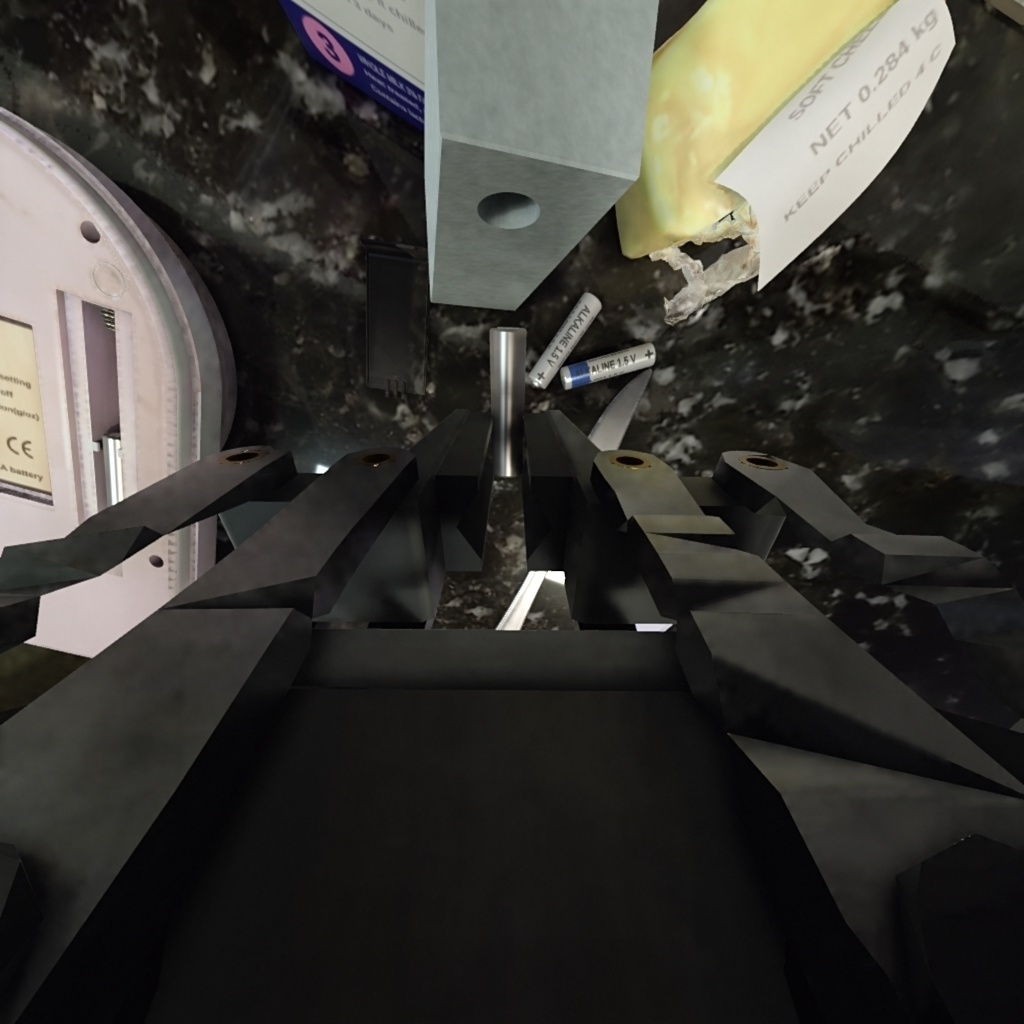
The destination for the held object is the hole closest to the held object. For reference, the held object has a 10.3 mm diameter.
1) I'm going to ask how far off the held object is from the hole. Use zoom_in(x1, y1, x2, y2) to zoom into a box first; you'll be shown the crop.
zoom_in(330, 60, 750, 480)
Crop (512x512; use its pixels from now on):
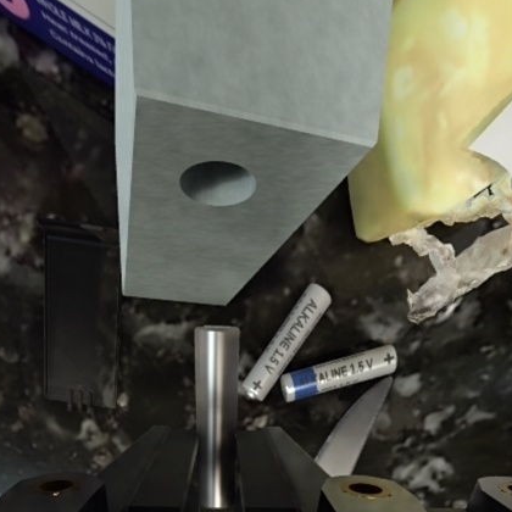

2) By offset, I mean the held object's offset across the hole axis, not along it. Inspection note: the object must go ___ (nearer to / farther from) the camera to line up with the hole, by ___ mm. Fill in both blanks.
Nearer to, 6.7 mm

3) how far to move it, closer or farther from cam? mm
closer, 6.7 mm

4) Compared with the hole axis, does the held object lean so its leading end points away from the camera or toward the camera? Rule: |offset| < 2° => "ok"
toward

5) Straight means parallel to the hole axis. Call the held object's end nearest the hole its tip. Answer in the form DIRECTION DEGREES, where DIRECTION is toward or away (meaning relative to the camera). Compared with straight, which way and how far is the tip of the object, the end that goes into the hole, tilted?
toward 12
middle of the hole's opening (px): (217, 185)
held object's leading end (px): (217, 326)
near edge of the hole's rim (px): (218, 160)
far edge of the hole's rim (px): (217, 205)
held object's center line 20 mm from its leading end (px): (216, 417)
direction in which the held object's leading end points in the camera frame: [0.01, -0.86, -0.50]
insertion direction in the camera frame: [0.02, -0.95, -0.30]
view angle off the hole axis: 65°
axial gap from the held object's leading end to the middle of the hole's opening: 22.9 mm
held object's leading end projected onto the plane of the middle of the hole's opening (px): (219, 203)
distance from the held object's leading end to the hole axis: 6.7 mm
